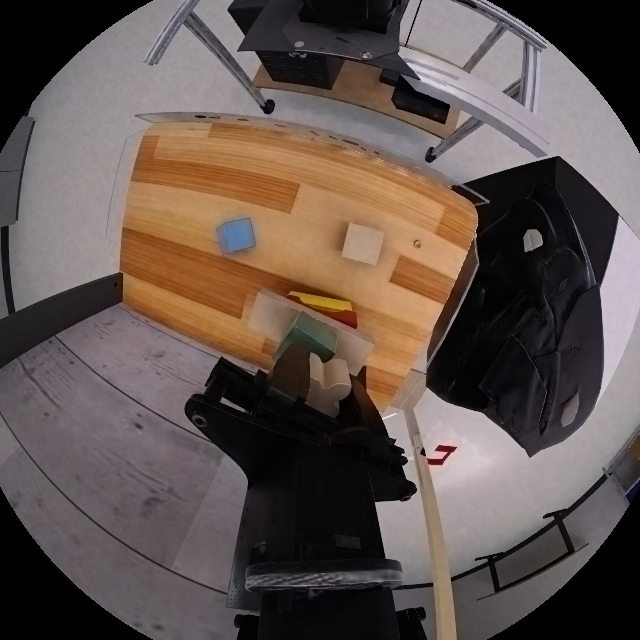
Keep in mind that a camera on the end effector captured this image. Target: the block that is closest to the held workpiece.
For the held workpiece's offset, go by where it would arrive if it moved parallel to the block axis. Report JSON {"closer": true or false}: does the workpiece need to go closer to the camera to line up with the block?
{"closer": true}

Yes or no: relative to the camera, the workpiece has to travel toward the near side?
Yes

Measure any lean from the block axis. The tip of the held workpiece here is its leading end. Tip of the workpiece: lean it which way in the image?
Right
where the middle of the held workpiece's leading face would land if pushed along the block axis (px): (321, 365)
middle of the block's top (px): (302, 357)

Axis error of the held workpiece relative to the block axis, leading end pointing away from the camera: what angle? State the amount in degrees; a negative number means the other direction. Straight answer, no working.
2
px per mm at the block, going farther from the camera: 1.4

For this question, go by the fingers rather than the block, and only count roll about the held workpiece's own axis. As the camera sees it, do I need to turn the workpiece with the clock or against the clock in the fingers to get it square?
with
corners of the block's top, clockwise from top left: (294, 326), (336, 354), (308, 385), (270, 360)
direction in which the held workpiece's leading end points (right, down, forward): [-0.02, -0.34, 0.94]
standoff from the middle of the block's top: 9 mm
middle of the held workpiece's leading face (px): (319, 373)

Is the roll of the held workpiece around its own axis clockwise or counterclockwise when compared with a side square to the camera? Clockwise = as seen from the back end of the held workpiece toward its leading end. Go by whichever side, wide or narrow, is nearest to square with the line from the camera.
clockwise
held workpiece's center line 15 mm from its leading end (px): (320, 388)

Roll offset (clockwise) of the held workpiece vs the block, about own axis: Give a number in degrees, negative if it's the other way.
-18

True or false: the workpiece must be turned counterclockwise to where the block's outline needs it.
False
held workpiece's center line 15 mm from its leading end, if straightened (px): (316, 388)
